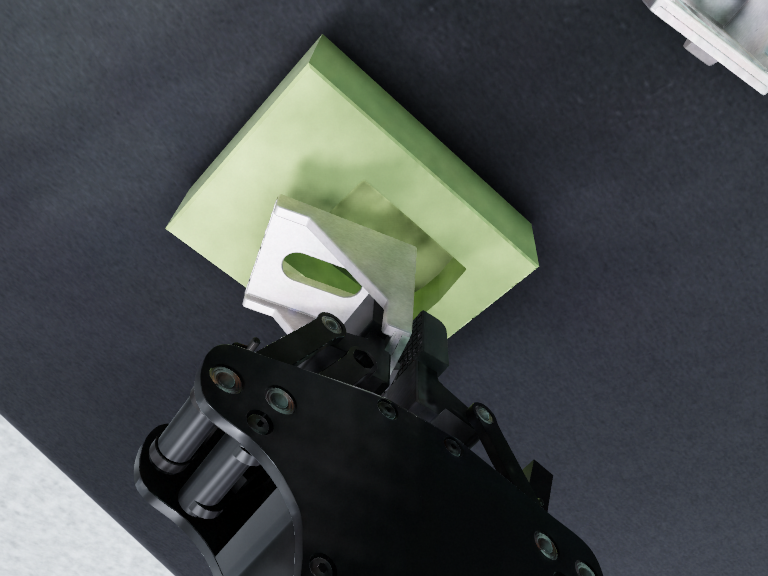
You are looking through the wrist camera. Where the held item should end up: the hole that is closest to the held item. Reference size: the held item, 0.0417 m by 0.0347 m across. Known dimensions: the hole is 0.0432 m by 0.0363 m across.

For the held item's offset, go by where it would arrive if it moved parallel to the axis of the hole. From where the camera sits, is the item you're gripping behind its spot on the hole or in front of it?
In front
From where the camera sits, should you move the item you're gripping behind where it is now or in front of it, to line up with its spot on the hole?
Behind
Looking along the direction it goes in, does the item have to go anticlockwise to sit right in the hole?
No
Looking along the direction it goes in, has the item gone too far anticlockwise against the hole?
Yes
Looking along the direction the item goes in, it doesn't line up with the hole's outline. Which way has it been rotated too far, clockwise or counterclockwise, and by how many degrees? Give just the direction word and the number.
counterclockwise 21
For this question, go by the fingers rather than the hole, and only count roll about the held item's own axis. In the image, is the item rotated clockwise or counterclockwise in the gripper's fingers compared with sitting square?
counterclockwise
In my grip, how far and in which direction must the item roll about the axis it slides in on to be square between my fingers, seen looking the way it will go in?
14° clockwise
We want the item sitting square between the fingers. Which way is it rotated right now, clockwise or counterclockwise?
Right now it's rotated counterclockwise, by 14°.
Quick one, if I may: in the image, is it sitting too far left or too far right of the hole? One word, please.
left
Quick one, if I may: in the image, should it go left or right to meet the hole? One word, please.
right
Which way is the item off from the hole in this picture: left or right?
left
